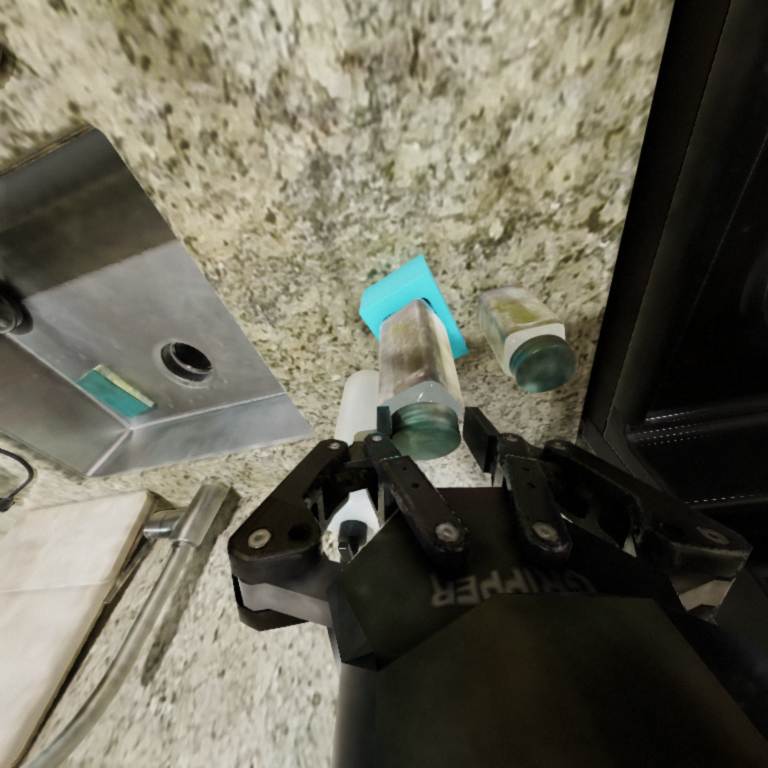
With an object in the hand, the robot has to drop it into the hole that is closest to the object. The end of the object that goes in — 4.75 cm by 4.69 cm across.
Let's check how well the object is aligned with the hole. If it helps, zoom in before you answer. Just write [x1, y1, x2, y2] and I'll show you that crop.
[310, 260, 570, 520]
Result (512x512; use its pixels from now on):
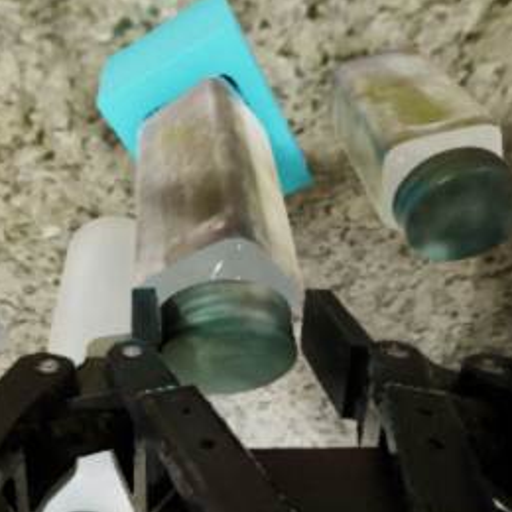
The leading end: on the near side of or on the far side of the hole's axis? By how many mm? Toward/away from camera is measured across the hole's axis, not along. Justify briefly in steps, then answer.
Leading end at (202, 130), hole at (204, 136)
Gap along the axis ≈ 5.8 mm
Pushed straight in, it lands at (201, 124)
Its miss has a component of 12.1 px to the near side
Scale that way ≈ 1.96 px/mm
Offset = 12.1 / 1.96 = 6.2 mm
Final answer: Near side, 6.2 mm
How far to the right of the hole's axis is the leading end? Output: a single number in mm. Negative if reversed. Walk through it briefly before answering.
Leading end at (202, 130), hole at (204, 136)
Gap along the axis ≈ 5.8 mm
Pushed straight in, it lands at (201, 124)
Its miss has a component of 1.1 px left
Scale that way ≈ 2.19 px/mm
Offset = 1.1 / 2.19 = 0.5 mm
Final answer: -0.5
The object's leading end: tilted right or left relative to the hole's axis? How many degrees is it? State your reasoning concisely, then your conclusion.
Leading end at (202, 130)
50 mm back along its center line: (213, 208)
If it were straight, that would be at (211, 193)
The difference has a component of 0.2 px right
At about 2.65 px/mm, that's 0.2 / 2.65 = 0.1 mm
Its back end leans asin(0.1 / 50) = 0° that way
Final answer: 0 deg
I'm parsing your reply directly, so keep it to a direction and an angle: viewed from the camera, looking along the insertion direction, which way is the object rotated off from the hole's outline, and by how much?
counterclockwise 7°
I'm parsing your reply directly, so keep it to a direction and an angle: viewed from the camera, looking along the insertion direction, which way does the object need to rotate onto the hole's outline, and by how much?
clockwise 7°
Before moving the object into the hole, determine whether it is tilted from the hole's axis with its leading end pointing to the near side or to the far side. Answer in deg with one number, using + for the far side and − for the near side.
-9
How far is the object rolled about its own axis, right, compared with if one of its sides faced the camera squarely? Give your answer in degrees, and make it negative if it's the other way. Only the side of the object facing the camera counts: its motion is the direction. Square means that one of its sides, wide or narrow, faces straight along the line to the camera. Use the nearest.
-28
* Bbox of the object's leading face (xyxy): [131, 65, 272, 184]
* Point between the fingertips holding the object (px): (226, 316)
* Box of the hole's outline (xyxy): [132, 66, 274, 196]
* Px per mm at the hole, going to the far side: 1.9
